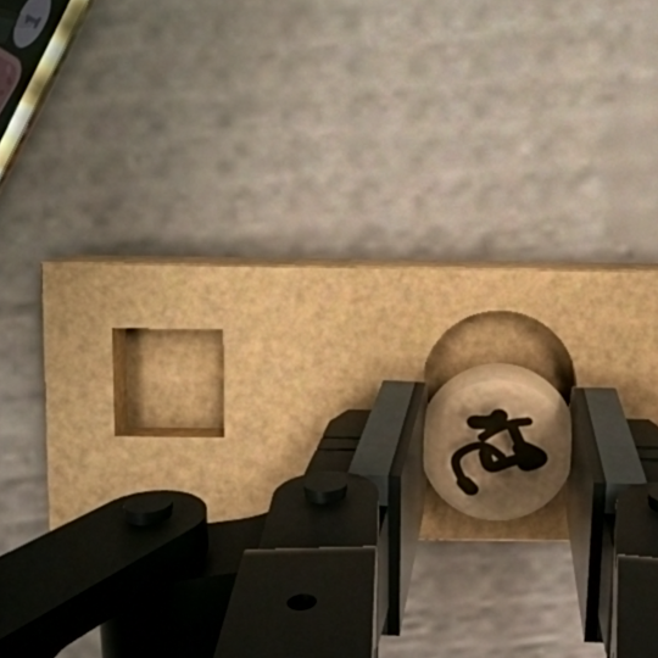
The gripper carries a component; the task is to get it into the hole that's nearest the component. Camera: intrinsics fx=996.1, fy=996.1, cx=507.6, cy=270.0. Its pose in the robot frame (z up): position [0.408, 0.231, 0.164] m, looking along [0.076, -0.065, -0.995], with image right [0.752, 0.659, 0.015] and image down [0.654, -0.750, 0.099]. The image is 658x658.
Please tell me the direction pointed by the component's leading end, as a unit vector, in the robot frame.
[-0.08, 0.11, -0.99]
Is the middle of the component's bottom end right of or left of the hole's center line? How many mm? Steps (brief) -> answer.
Leading end at [497, 428], hole at [499, 387]
Gap along the axis ≈ 1.7 mm
Pushed straight in, it lands at [497, 426]
Its miss has a component of 1.6 px left
Scale that way ≈ 6.04 px/mm
Offset = 1.6 / 6.04 = 0.3 mm
Final answer: 0.3 mm left
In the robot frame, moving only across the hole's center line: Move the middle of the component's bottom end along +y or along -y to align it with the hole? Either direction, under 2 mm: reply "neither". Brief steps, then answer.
Move right ≈ 0.3 mm, along [0.75, 0.66, 0.00]
Move down in the image ≈ -6.6 mm, along [0.66, -0.75, 0.00]
y: 0.3 × 0.66 + -6.6 × -0.75 = 5.1 mm
Final answer: +y
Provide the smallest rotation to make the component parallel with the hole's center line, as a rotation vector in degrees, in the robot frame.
[-6, -5, 0]
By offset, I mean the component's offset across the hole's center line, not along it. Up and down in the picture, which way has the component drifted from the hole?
Down
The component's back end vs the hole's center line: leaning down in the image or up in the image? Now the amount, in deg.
8° down
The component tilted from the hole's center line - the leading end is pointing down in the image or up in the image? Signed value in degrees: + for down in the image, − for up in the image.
-8
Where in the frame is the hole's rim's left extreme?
[421, 387]
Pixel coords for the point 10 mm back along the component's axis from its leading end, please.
[497, 454]
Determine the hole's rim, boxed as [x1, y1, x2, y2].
[421, 310, 576, 463]
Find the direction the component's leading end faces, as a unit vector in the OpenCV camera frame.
[0.00, -0.24, 0.97]
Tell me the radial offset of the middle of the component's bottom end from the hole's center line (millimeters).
6.6
